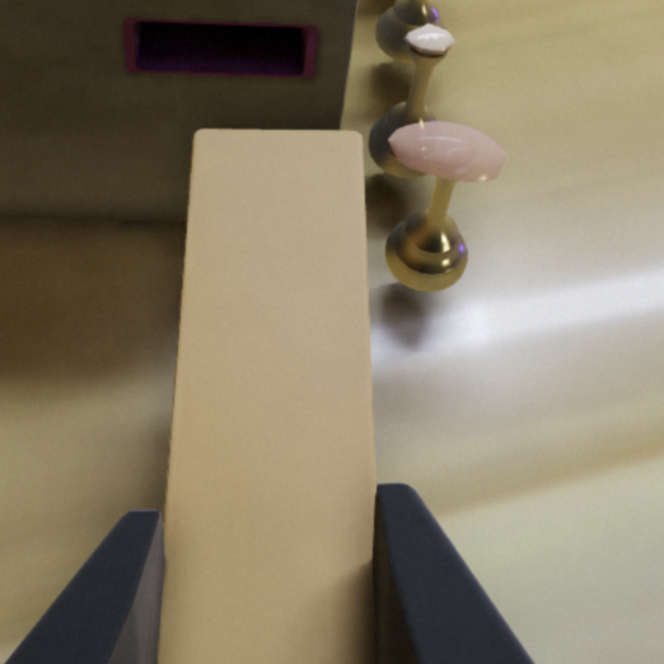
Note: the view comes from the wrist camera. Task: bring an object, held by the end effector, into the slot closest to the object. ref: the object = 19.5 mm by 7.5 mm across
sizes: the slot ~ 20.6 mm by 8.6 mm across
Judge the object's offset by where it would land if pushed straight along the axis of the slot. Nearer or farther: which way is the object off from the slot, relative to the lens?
Farther

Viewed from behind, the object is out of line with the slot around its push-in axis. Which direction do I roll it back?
Clockwise

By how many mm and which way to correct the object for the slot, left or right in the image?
7 mm left
